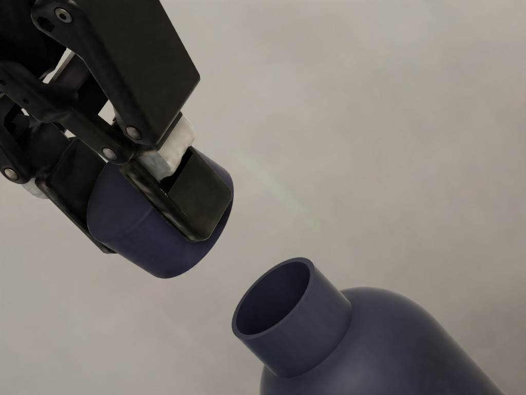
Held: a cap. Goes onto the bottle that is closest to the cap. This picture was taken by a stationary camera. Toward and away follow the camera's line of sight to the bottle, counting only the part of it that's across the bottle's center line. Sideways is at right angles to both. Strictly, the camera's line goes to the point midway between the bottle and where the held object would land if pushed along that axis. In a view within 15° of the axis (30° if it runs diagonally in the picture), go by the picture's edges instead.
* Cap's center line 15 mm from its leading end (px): (157, 201)
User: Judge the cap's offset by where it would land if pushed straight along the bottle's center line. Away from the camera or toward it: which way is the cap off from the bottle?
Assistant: toward
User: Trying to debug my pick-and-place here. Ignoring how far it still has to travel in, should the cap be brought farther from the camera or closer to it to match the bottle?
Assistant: Farther
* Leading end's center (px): (190, 222)
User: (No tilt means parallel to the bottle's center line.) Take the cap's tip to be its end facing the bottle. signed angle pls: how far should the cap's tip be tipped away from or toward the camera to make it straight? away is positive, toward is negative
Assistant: -8°
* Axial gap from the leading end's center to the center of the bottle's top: 44.4 mm
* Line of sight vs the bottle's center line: 63°
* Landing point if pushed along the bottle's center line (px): (273, 308)
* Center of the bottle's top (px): (272, 297)
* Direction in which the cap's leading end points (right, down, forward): [0.70, 0.48, 0.53]
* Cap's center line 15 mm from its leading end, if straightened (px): (160, 192)
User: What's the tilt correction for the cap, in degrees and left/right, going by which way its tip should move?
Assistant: 11° left
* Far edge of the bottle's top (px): (255, 280)
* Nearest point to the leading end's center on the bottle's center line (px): (189, 212)
